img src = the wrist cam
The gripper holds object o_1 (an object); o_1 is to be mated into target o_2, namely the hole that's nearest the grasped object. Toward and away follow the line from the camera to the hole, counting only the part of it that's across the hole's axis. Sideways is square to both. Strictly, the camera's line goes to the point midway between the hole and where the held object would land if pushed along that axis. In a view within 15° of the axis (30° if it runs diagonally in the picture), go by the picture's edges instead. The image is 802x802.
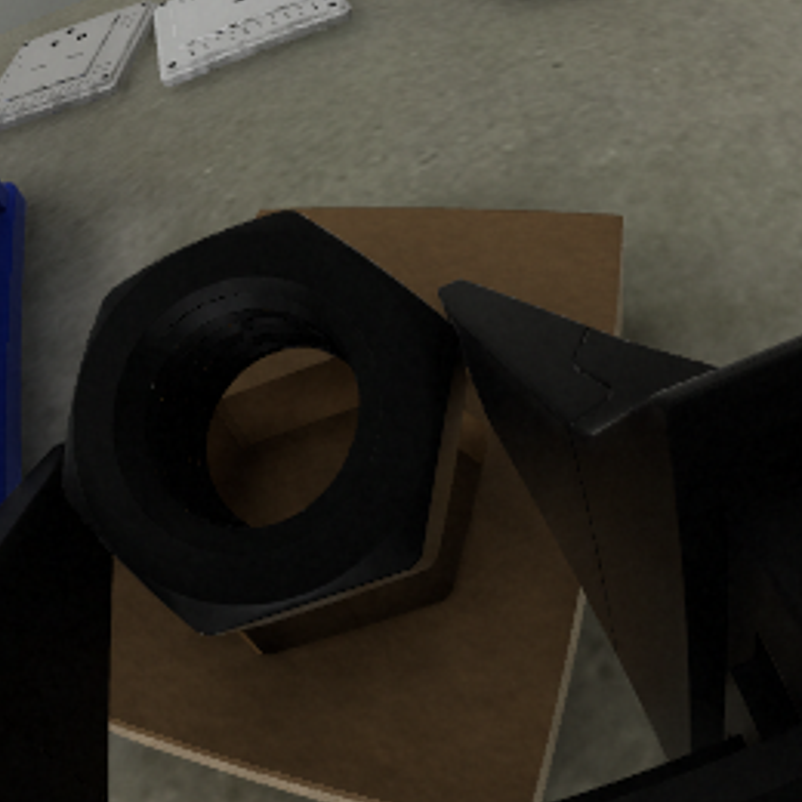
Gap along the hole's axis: 13.5 mm
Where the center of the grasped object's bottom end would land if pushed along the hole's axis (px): (318, 482)
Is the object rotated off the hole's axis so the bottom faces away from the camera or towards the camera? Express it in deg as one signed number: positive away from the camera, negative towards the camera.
22
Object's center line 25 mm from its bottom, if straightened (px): (245, 352)
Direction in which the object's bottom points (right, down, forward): [0.29, 0.15, 0.95]
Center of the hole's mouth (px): (319, 488)
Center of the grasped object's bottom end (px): (296, 444)
